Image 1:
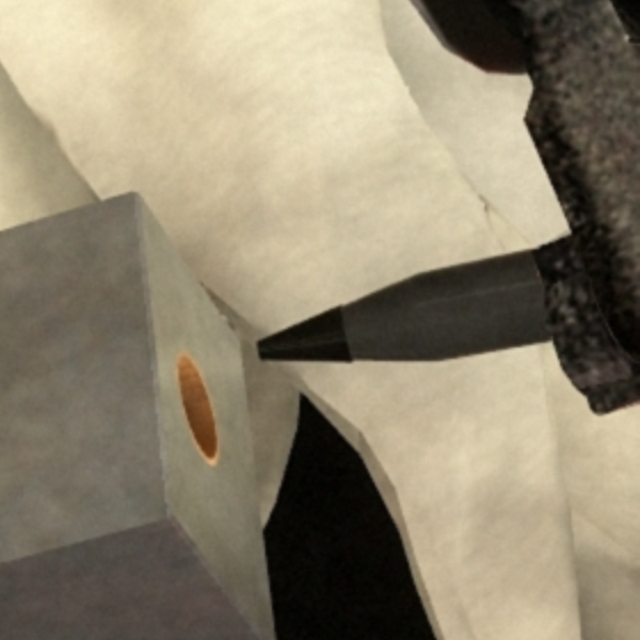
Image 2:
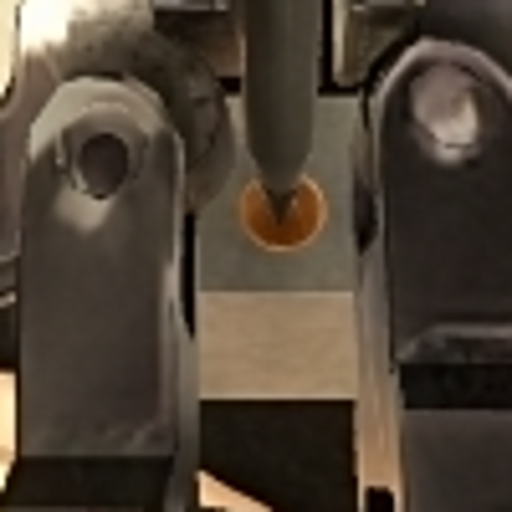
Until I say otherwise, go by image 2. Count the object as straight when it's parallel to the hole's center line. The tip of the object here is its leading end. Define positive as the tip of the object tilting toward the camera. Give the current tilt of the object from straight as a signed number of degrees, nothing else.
8.1
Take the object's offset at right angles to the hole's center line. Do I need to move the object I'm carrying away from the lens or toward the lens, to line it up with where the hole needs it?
I need to move it away from the lens.
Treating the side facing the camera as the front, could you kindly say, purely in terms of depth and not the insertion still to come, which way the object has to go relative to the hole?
Toward the back
